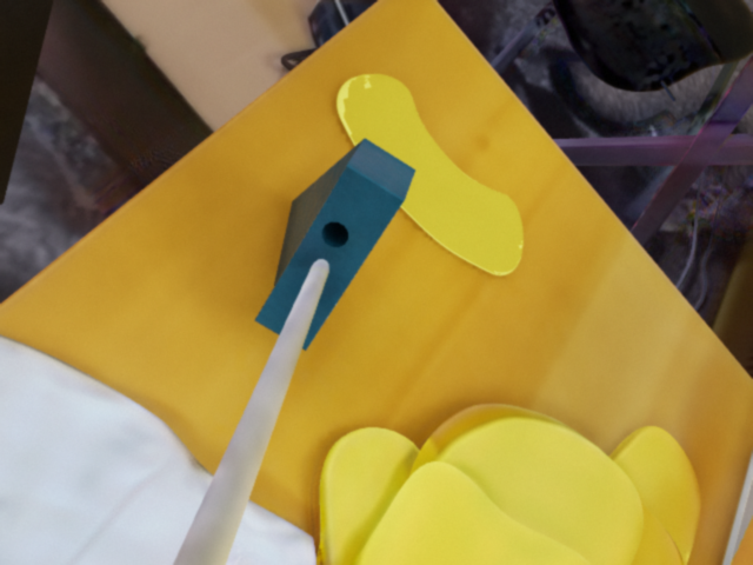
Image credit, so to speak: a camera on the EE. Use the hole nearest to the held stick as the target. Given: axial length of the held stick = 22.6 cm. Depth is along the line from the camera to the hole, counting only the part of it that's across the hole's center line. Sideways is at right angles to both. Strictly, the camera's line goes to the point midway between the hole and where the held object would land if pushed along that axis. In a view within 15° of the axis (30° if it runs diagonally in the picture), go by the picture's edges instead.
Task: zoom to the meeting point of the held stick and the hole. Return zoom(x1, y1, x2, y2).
zoom(270, 180, 400, 310)
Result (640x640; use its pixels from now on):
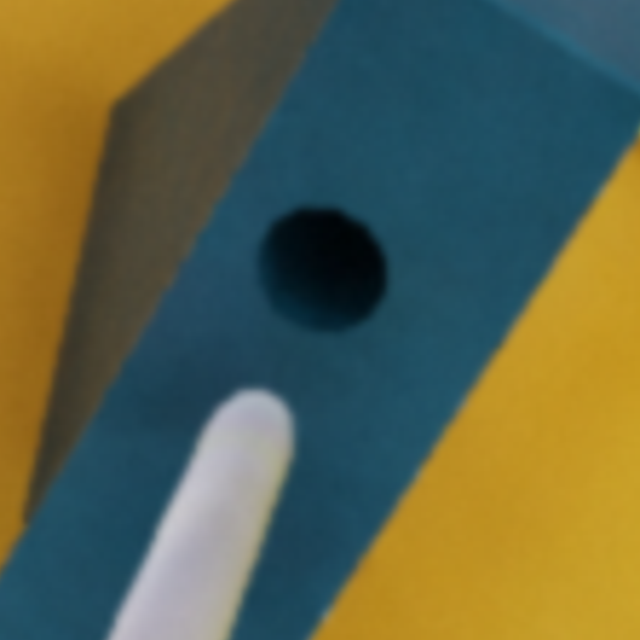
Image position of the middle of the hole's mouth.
(321, 270)
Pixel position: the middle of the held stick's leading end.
(259, 415)
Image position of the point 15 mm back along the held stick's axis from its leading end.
(211, 535)
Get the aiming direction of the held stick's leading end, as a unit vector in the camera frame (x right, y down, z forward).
[0.10, -0.44, 0.89]
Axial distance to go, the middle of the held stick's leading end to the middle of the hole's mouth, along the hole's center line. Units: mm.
1.9 mm
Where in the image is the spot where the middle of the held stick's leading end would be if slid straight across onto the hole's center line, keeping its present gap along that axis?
(314, 283)
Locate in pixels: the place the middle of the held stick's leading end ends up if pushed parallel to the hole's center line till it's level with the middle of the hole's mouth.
(267, 401)
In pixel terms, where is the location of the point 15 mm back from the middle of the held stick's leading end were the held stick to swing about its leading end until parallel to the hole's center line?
(196, 532)
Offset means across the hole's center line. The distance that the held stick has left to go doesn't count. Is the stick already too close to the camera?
No
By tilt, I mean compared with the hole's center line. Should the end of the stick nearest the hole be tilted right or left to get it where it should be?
right
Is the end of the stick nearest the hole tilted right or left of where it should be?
left
